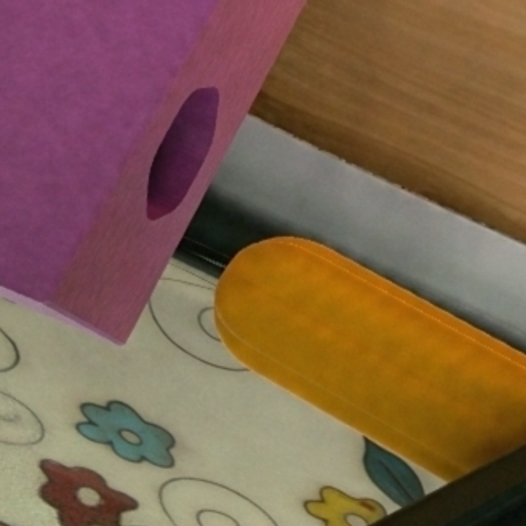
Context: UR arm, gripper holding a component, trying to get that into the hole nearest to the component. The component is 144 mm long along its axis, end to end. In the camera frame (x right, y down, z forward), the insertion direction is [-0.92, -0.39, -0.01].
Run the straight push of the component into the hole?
No. Swing the component's back end 6 degrees up in the image and 8 degrees farther from the camera, pivoting on its leading end. Shift the component 12 mm up in the image and 4 mm farther from the camera. Then slide it straight in.
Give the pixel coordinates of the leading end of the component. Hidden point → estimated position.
(229, 274)
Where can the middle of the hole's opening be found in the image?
(184, 153)
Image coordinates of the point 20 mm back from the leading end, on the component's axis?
(372, 353)
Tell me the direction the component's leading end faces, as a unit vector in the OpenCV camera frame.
[-0.88, -0.46, 0.14]
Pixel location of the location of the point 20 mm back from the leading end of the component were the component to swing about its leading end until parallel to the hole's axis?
(382, 337)
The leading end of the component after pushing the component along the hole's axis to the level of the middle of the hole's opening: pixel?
(135, 234)
